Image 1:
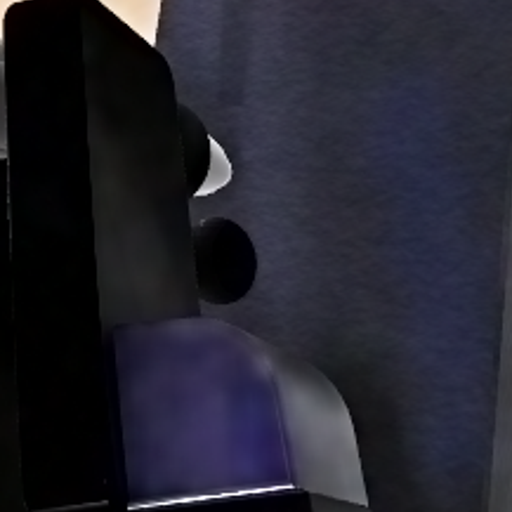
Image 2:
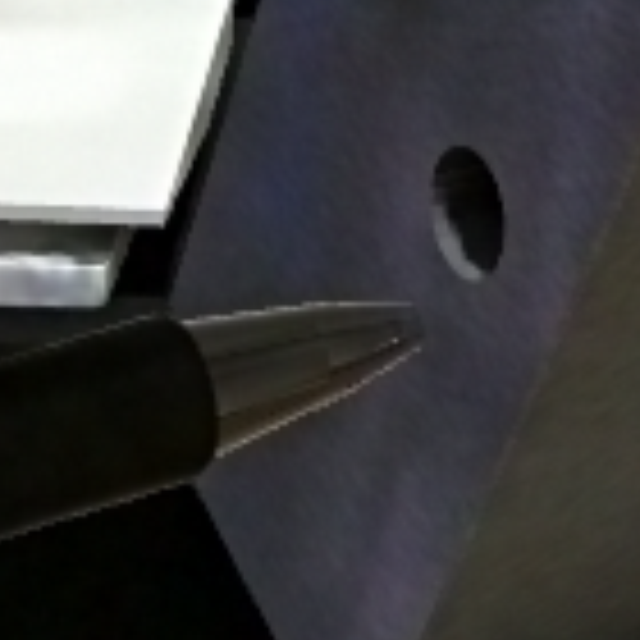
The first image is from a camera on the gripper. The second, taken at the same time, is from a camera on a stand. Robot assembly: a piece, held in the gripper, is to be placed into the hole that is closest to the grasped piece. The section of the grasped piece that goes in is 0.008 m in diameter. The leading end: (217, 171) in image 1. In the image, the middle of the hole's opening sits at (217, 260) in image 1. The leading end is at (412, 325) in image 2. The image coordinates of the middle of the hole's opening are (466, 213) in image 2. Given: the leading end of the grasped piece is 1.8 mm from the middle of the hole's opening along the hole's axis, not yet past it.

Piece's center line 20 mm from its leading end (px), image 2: (139, 406)
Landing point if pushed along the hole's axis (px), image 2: (433, 320)
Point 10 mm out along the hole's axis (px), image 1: (187, 262)
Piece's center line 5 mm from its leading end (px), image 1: (203, 166)
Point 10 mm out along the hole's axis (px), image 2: (338, 238)
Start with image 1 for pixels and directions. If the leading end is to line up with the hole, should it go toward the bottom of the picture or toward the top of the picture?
Down
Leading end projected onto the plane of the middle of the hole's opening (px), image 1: (222, 171)
